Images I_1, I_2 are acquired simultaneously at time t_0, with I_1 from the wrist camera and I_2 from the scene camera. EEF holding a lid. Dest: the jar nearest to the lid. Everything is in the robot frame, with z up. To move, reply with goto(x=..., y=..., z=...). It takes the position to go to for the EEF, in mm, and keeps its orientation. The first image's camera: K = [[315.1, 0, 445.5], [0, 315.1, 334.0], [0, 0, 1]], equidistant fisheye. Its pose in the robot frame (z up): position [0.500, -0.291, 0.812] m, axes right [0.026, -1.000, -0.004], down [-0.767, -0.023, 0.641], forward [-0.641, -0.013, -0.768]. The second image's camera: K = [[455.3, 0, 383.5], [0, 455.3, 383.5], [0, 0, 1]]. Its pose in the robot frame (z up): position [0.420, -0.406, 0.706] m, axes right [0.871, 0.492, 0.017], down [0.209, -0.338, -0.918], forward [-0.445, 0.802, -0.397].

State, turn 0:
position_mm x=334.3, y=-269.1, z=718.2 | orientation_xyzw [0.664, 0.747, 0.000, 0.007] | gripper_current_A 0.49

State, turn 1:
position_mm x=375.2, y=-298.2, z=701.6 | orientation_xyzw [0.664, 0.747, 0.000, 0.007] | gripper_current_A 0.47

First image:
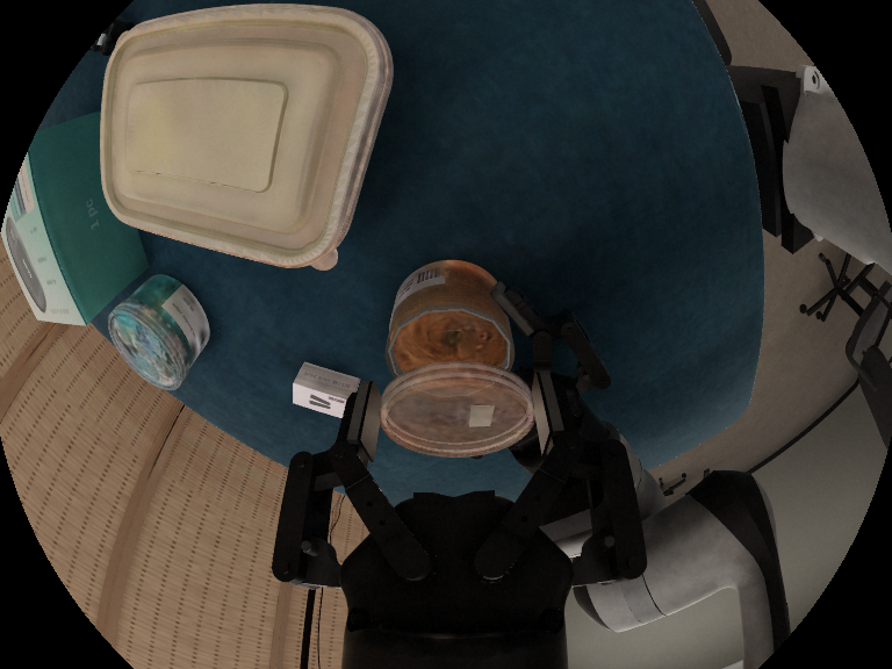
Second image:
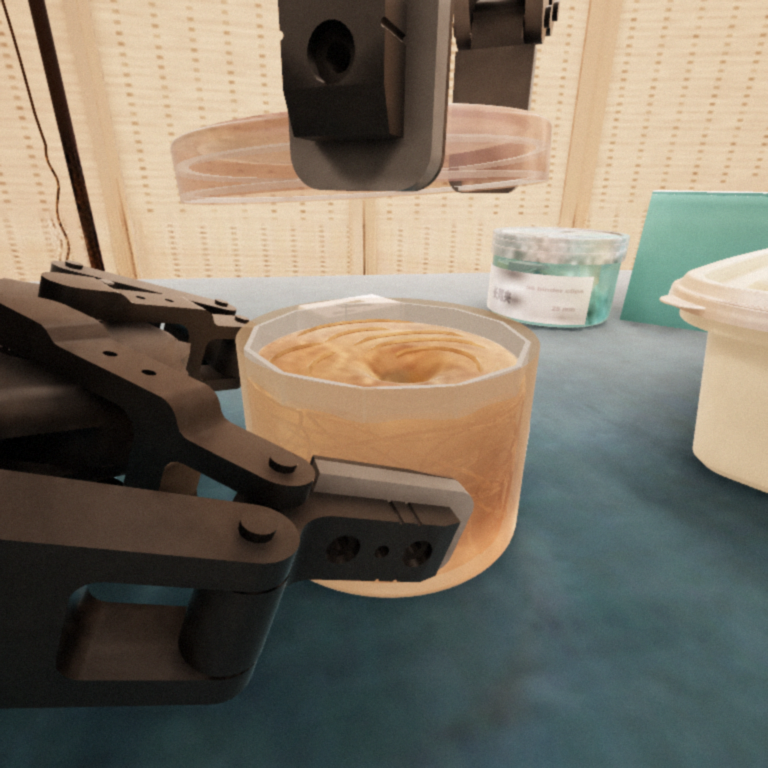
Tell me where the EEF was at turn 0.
x=334.3, y=-269.1, z=718.2

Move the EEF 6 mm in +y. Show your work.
Now at x=375.2, y=-298.2, z=701.6
Move by x=0.0, y=6.0, z=0.0
x: 375.2 + 0.0 = 375.2
y: -298.2 + 6.0 = -292.2
z: 701.6 + 0.0 = 701.6
Answer: goto(x=375.2, y=-292.2, z=701.6)
